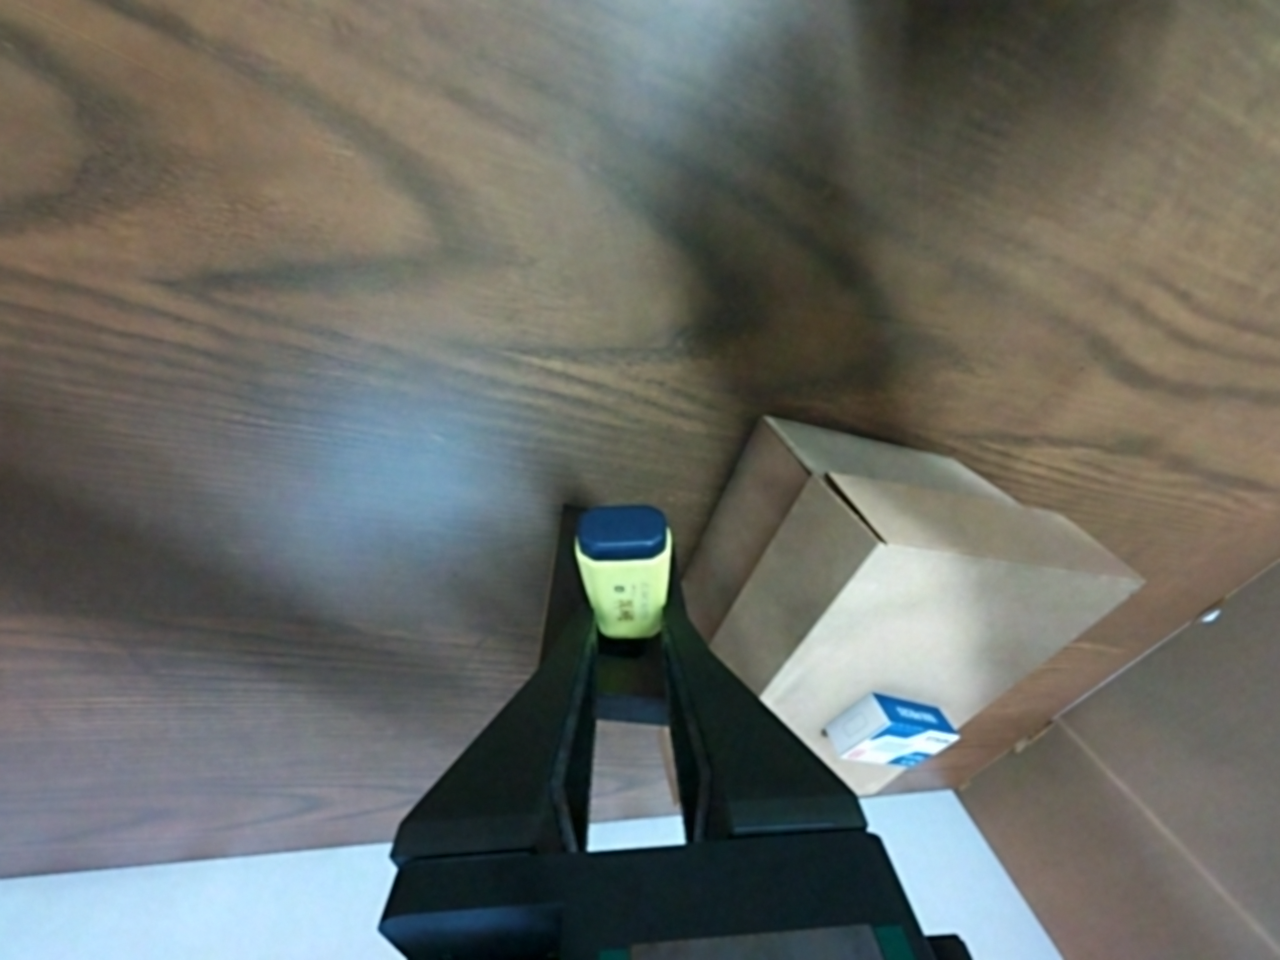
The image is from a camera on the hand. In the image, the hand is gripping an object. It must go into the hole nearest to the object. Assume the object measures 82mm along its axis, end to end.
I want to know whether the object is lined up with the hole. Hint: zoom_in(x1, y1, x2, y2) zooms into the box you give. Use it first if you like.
zoom_in(480, 410, 780, 710)
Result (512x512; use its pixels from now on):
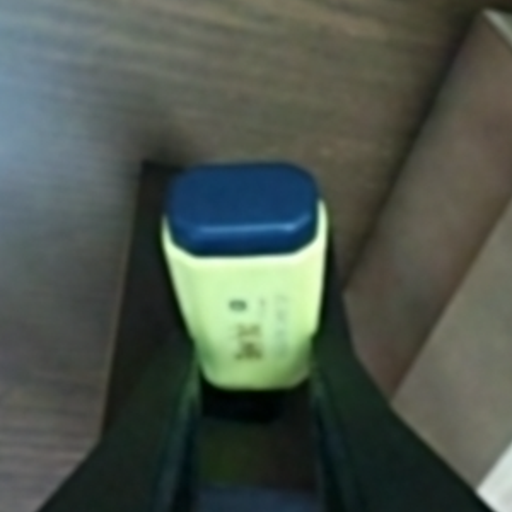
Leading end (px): (256, 357)
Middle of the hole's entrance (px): (229, 390)
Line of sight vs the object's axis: 14 deg
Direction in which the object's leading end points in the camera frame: [0.00, 0.53, 0.85]
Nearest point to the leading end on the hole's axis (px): (242, 359)
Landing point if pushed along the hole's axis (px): (243, 387)

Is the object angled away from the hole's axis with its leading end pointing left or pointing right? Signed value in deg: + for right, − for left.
+7

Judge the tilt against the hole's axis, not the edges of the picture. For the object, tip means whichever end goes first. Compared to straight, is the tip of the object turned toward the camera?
No
